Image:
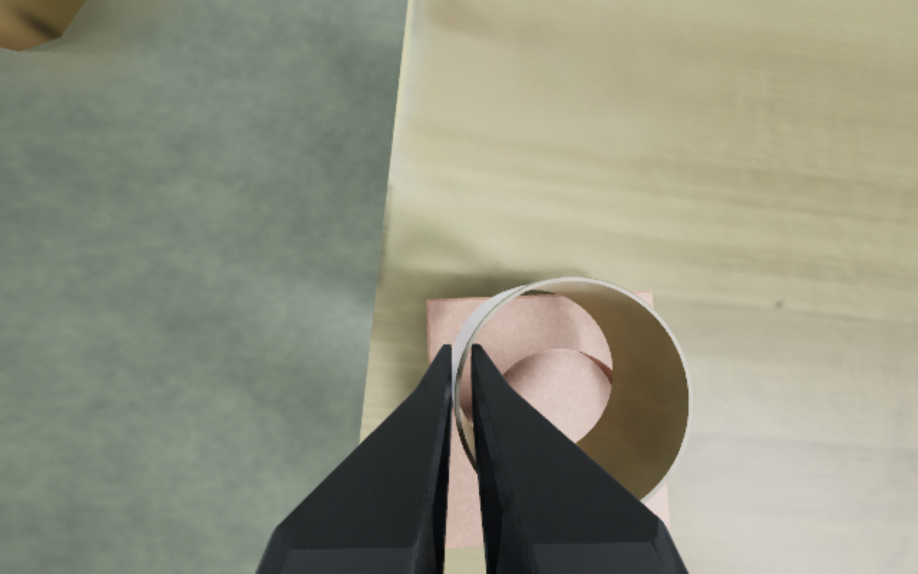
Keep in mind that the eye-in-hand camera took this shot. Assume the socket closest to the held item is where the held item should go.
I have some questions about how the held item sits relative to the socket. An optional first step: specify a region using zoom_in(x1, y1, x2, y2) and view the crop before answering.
zoom_in(230, 54, 750, 574)
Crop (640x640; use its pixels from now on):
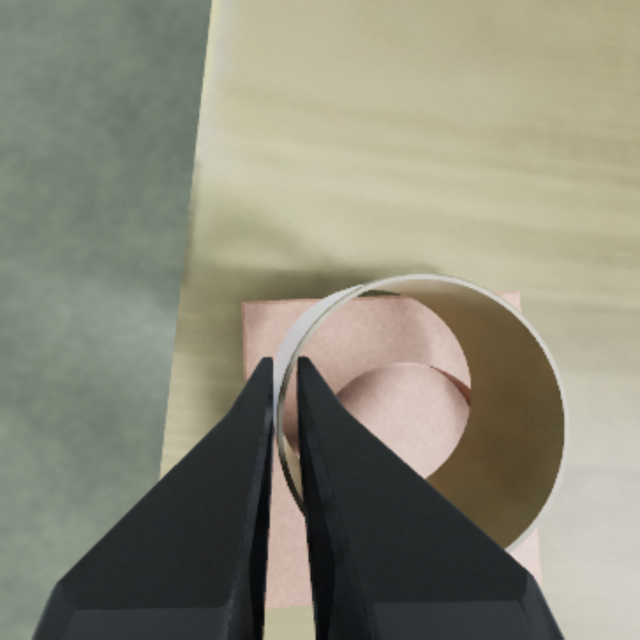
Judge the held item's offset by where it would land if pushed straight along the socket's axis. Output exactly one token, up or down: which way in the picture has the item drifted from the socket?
up
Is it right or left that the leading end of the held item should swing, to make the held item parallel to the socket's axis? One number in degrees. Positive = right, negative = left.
0
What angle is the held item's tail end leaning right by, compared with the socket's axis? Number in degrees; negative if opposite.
0
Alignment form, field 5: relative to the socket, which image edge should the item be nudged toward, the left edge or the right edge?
Right edge
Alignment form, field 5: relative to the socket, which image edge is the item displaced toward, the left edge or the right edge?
Left edge
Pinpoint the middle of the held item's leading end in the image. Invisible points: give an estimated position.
[374, 389]
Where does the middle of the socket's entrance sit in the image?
[407, 459]
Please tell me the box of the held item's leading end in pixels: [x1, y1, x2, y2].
[270, 286, 474, 497]
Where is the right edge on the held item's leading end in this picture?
[474, 388]
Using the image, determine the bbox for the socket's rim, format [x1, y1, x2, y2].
[311, 362, 500, 559]
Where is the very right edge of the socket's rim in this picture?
[500, 457]
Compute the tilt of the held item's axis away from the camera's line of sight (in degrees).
19
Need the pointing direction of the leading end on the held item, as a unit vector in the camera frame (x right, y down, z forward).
[-0.06, 0.08, 1.00]
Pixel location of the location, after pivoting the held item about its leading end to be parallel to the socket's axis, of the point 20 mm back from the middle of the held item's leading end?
[391, 401]
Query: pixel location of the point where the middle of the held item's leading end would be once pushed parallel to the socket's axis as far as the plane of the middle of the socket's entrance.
[363, 382]
